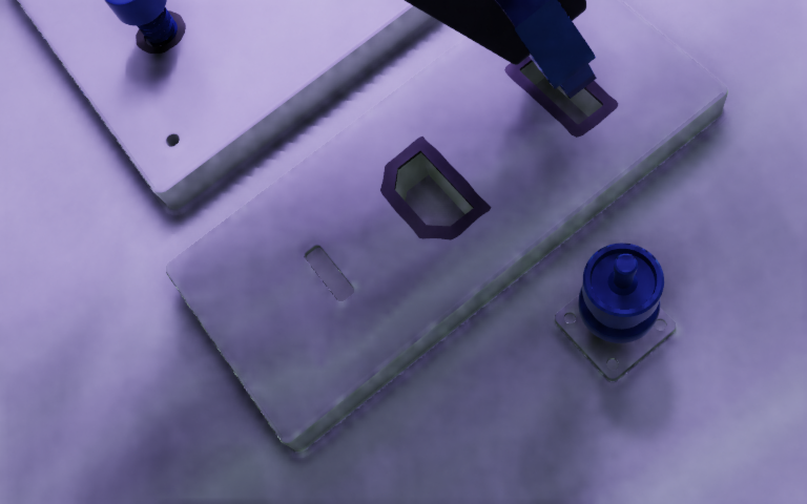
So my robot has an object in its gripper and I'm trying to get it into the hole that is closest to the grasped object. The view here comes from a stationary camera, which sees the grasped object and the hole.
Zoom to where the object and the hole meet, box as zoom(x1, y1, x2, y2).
zoom(440, 0, 650, 210)
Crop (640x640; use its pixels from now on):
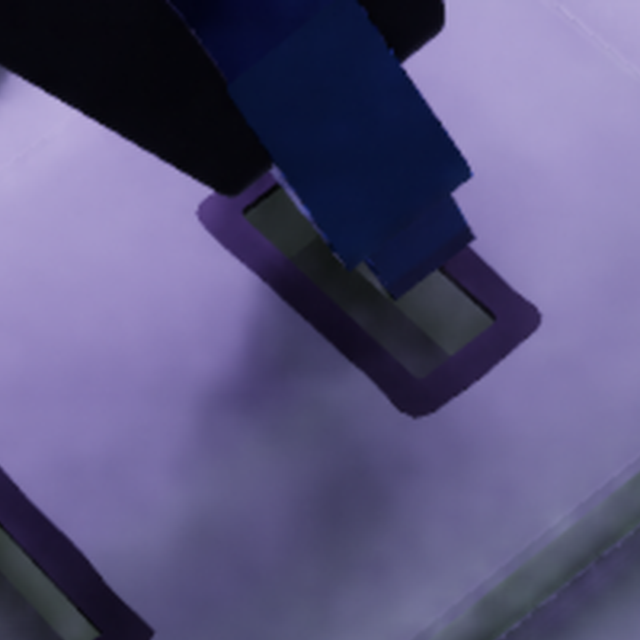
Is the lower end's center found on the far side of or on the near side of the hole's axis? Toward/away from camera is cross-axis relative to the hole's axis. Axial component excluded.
Far side
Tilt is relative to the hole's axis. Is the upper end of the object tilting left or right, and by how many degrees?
Left, 15 degrees
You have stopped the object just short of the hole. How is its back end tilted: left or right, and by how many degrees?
Left, 15°
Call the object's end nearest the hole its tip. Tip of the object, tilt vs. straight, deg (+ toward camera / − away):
-8°
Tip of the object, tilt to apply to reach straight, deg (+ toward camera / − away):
8°
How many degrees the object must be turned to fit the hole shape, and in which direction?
9° counterclockwise
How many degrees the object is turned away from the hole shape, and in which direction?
9° clockwise
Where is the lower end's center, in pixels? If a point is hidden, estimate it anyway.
[360, 175]
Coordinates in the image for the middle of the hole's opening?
[366, 264]
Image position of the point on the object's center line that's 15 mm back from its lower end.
[296, 72]
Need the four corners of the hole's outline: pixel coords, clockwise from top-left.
[236, 212], [315, 151], [501, 318], [419, 382]
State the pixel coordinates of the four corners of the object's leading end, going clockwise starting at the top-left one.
[249, 116], [326, 54], [476, 238], [394, 301]
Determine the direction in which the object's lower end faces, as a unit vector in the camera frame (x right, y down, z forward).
[0.43, 0.23, 0.87]
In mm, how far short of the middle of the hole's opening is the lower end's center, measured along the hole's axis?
9.5 mm
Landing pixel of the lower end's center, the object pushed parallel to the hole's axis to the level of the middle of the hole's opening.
[361, 253]
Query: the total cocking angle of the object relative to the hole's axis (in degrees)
17 deg
